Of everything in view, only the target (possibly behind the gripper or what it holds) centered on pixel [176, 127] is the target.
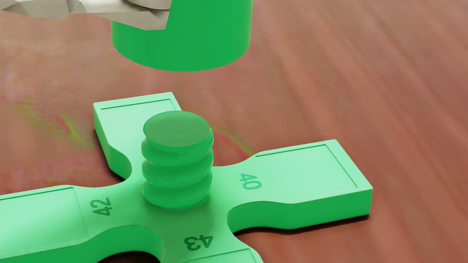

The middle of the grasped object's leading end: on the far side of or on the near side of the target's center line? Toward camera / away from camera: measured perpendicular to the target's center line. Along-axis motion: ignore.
far side
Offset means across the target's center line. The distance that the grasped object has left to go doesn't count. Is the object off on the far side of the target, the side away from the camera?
Yes
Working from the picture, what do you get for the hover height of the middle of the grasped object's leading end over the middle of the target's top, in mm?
32.2 mm
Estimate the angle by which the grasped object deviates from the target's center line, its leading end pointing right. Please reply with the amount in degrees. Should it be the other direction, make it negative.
-1.2
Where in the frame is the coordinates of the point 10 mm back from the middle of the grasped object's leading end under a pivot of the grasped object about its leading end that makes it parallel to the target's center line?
(181, 7)
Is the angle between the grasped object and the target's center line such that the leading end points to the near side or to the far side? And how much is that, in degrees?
far side, 0.4°
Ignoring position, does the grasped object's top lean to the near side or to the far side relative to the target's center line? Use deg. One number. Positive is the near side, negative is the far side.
0.4
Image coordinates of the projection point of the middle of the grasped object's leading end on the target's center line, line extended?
(176, 38)
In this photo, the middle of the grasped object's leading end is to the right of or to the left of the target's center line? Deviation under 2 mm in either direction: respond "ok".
ok
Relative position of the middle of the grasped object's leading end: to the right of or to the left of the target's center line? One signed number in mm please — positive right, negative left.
1.4
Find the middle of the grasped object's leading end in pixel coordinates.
(181, 37)
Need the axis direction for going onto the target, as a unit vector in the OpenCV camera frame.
[-0.03, 0.83, 0.55]
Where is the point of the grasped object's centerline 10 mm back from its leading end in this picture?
(181, 7)
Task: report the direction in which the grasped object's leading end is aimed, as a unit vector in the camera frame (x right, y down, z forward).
[-0.05, 0.83, 0.55]
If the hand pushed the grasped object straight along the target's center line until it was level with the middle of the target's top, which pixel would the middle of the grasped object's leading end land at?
(181, 125)
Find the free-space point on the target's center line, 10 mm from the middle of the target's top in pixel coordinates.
(176, 101)
